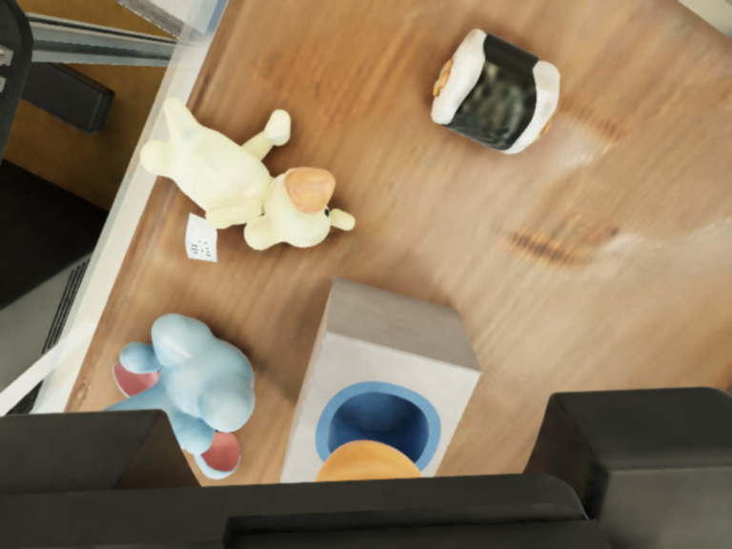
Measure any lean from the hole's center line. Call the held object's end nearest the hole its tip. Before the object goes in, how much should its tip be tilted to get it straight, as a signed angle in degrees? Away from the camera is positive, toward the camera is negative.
-13°
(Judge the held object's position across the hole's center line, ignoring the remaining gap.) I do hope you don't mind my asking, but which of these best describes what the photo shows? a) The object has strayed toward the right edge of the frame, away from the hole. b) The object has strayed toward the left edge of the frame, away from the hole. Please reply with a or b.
b
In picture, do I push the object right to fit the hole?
Yes
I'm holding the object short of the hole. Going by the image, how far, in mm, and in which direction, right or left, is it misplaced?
4 mm, left
